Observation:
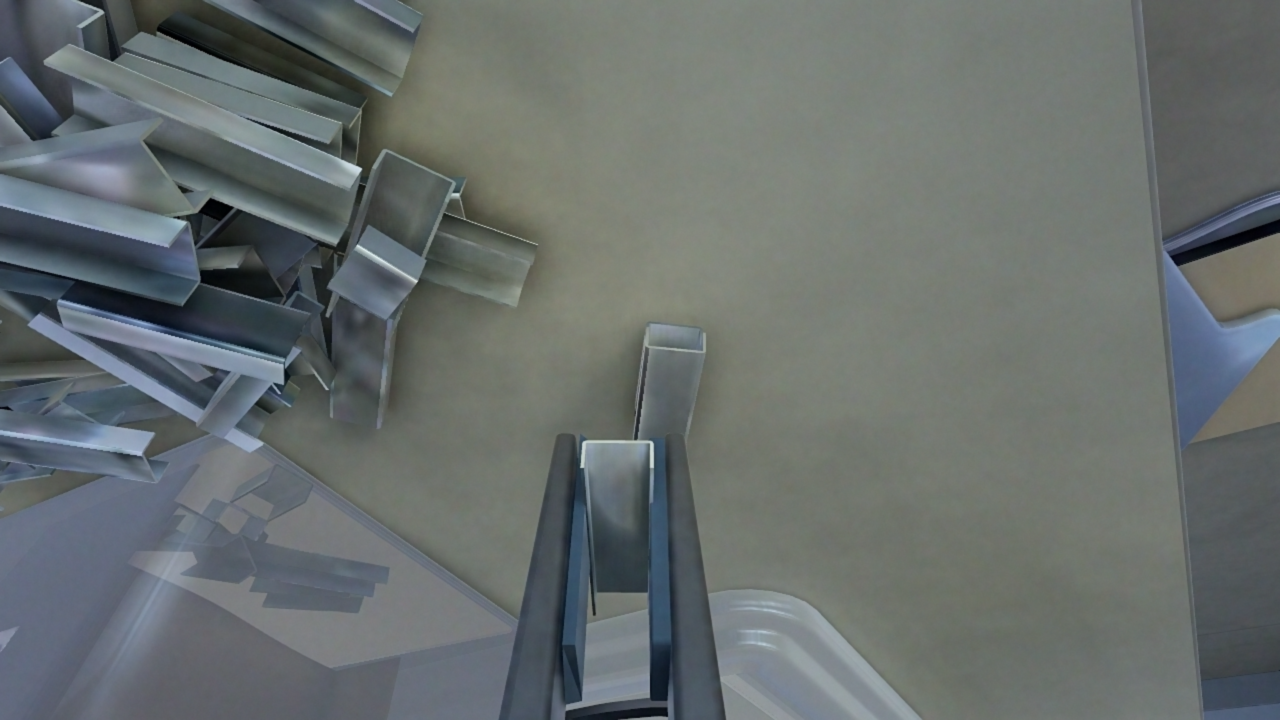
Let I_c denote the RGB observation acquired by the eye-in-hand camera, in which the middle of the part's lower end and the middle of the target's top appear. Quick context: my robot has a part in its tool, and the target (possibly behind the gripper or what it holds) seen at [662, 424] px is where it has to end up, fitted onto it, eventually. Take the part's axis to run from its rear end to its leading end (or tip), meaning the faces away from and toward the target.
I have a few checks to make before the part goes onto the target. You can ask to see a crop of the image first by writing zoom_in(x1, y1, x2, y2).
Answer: zoom_in(460, 270, 910, 720)
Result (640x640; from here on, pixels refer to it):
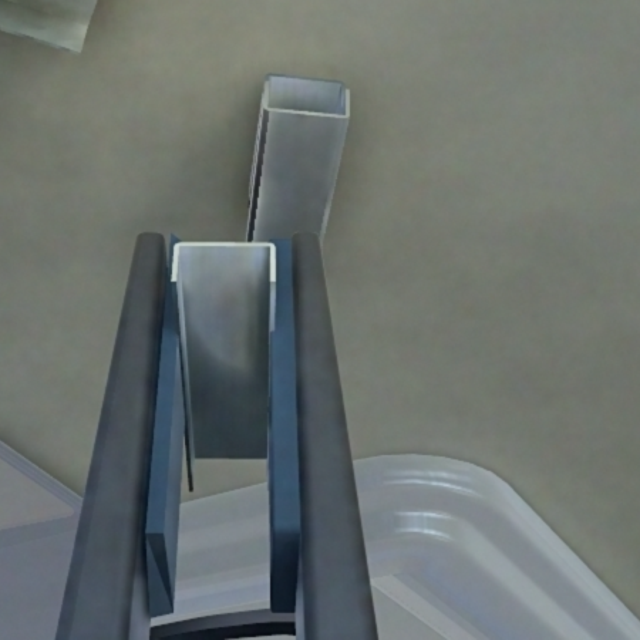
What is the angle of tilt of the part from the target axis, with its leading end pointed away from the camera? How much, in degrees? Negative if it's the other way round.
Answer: 4
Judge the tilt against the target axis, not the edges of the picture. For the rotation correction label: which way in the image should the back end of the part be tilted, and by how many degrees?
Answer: Left, 3°
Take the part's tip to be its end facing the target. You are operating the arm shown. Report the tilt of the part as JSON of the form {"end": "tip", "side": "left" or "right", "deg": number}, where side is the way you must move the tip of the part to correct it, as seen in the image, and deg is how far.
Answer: {"end": "tip", "side": "right", "deg": 3}
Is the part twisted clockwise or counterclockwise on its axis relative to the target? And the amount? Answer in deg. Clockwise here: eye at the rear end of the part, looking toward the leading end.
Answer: 5 degrees counterclockwise
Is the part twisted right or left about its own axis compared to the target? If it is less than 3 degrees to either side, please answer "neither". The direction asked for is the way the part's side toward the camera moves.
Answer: Left
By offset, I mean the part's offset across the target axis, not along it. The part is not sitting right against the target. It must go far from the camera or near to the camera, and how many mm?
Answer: Far from the camera, by 1.6 mm.
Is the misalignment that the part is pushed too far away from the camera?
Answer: No
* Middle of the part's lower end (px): (228, 361)
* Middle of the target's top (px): (288, 220)
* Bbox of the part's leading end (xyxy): [174, 242, 275, 455]
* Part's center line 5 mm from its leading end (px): (227, 391)
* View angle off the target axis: 51 degrees
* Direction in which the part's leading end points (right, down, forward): [0.00, -0.67, 0.74]
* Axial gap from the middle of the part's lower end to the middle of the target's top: 27.7 mm
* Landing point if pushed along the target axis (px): (241, 210)
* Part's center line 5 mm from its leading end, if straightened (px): (225, 392)
